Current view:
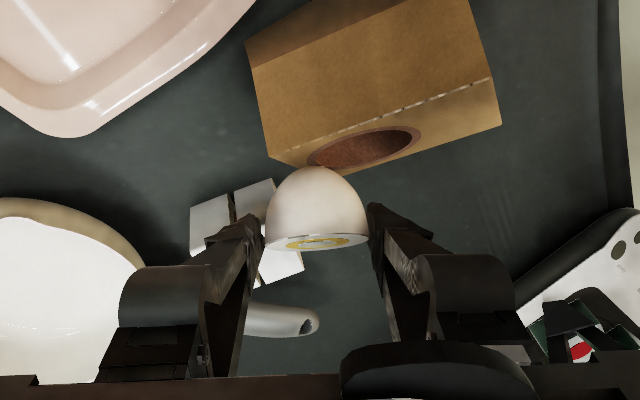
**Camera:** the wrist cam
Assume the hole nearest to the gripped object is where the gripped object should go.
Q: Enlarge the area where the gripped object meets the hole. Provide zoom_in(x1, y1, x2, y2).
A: zoom_in(100, 0, 430, 330)
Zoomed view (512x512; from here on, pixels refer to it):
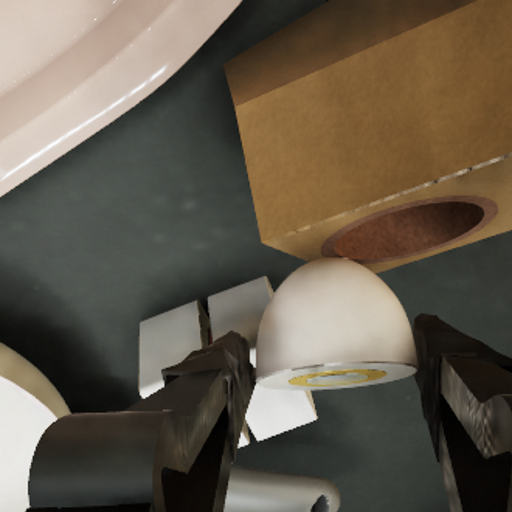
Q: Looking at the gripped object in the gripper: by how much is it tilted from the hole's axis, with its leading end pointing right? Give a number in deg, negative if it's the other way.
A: 7
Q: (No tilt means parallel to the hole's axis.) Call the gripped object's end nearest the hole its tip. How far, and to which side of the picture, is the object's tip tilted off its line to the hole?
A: 7° to the right
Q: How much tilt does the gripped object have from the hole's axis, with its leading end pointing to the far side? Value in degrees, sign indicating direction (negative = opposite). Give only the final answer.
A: 2
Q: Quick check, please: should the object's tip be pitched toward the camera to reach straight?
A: Yes
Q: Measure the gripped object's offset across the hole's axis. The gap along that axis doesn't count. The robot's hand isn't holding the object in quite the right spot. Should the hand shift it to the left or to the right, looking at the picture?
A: It should shift it to the right.
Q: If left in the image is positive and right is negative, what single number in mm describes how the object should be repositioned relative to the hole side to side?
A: -21 mm
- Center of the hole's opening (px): (409, 233)
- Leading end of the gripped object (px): (327, 260)
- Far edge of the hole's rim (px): (409, 253)
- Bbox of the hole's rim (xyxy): [334, 201, 484, 259]
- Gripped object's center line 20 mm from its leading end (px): (334, 338)
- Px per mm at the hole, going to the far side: 1.2
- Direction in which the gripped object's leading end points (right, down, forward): [-0.08, -0.97, 0.23]
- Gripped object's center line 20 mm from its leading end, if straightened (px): (344, 337)
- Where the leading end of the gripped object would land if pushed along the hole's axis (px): (325, 250)
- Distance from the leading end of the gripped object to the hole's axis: 21 mm
